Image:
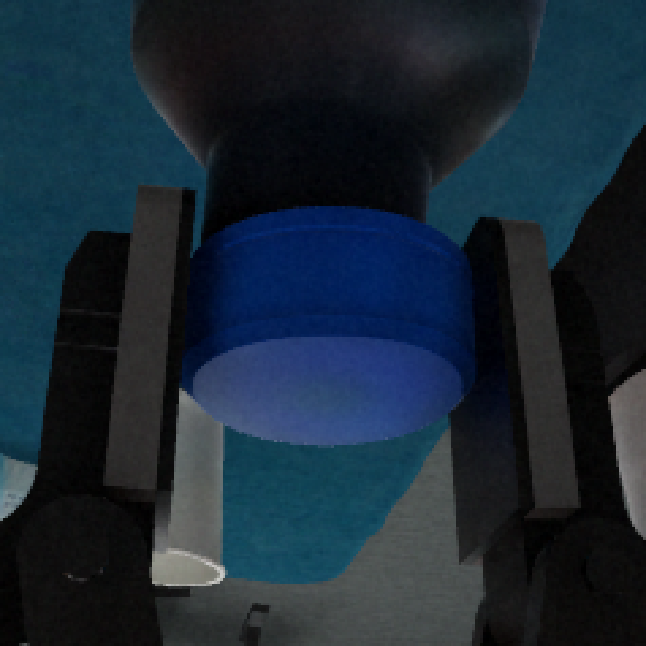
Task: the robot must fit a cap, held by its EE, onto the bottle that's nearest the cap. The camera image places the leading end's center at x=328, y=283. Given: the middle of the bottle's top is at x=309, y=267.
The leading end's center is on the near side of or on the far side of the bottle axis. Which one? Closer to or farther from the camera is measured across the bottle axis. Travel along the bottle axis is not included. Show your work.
Leading end at x=328, y=283, bottle at x=309, y=267
Gap along the axis ≈ 3.3 mm
Pushed straight on, it lands at x=330, y=260
Its miss has a component of 8.5 px to the near side
Scale that way ≈ 4.33 px/mm
Offset = 8.5 / 4.33 = 2.0 mm
Final answer: Near side
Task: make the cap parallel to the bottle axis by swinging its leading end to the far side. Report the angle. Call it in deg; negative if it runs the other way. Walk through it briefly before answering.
Leading end at x=328, y=283
10 mm back along its center line: x=329, y=357
If it were straight, that would be at x=322, y=357
The difference has a component of 0.4 px to the near side
At about 3.93 px/mm, that's 0.4 / 3.93 = 0.1 mm
Its back end leans asin(0.1 / 10) = 1° that way, so its leading end points to the far side
Final answer: -1
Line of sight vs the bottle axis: 58°
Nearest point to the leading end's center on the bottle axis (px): x=307, y=290
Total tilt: 5°
